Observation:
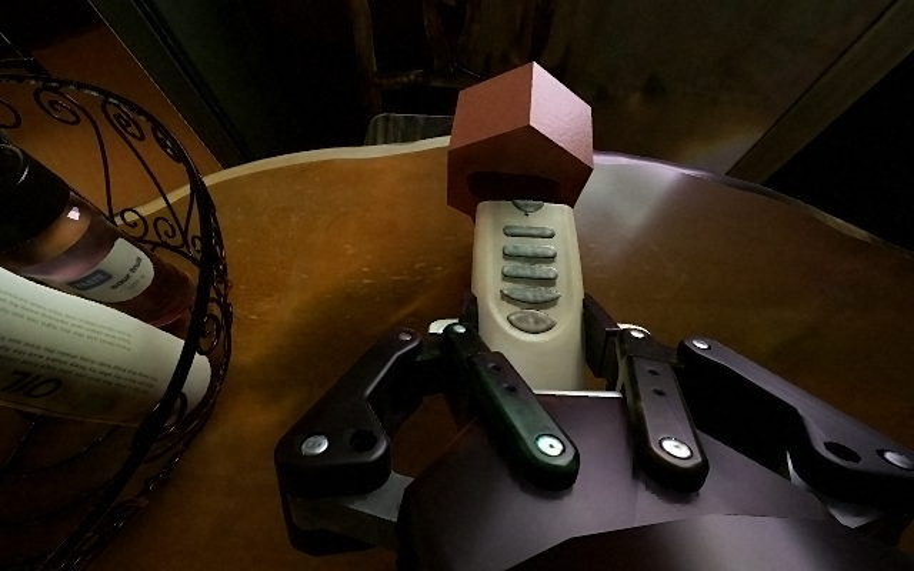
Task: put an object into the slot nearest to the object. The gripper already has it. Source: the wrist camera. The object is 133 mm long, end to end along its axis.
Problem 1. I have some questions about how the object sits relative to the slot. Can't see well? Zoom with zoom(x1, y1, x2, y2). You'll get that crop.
zoom(330, 100, 650, 420)
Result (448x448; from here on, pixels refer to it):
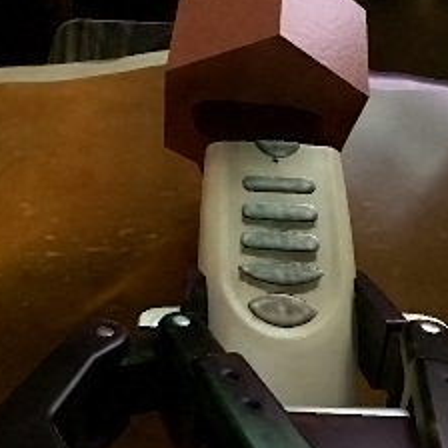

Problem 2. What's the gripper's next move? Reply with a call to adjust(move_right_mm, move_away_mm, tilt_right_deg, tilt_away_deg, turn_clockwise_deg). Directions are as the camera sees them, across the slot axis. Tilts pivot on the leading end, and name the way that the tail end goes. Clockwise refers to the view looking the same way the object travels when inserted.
adjust(-6.1, 5.2, -5, -4, 0)
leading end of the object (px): x=269, y=156
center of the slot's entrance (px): x=256, y=125
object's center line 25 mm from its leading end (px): x=271, y=216
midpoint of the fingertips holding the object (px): x=269, y=291
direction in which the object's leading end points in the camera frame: [0.04, -0.92, 0.39]
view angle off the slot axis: 48.4°
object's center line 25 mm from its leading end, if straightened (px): x=266, y=214
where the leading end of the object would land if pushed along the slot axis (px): x=272, y=116
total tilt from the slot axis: 6.0°
